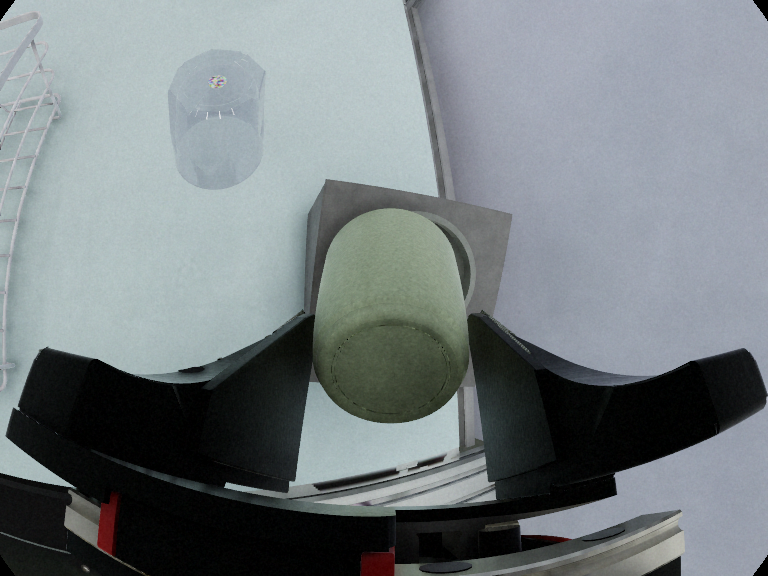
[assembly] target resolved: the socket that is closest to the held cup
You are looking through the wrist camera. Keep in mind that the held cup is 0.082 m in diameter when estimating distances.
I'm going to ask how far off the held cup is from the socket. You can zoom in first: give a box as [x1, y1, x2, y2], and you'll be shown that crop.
[160, 80, 530, 450]
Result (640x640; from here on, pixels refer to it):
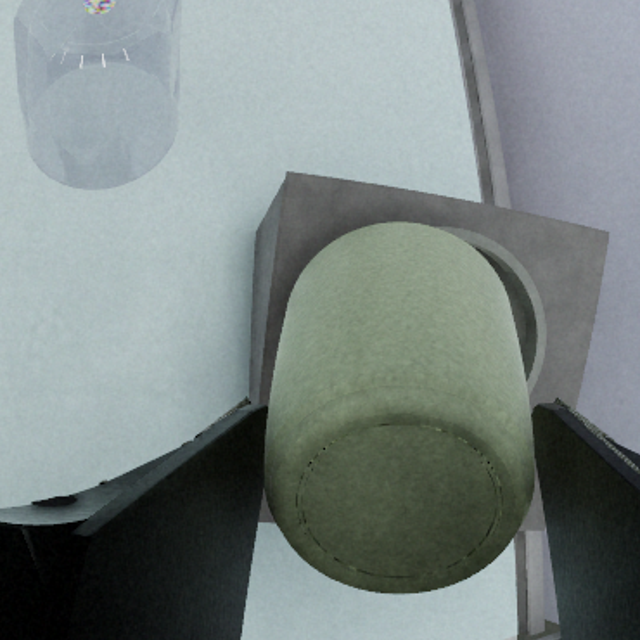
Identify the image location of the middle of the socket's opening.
(440, 345)
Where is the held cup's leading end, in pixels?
(398, 335)
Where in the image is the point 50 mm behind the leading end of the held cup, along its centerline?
(399, 403)
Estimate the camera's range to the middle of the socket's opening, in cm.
21.6 cm
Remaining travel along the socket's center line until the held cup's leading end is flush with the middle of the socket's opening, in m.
0.0119 m
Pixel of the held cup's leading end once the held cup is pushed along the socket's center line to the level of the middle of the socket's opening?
(392, 329)
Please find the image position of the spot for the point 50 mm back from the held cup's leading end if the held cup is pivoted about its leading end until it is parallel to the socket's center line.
(436, 369)
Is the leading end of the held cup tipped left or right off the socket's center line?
right
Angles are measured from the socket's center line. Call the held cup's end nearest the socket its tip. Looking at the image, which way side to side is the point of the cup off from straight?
Right
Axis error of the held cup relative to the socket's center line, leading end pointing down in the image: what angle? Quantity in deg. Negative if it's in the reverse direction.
-11
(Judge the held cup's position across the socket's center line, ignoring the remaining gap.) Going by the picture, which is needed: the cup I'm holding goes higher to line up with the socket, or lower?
lower
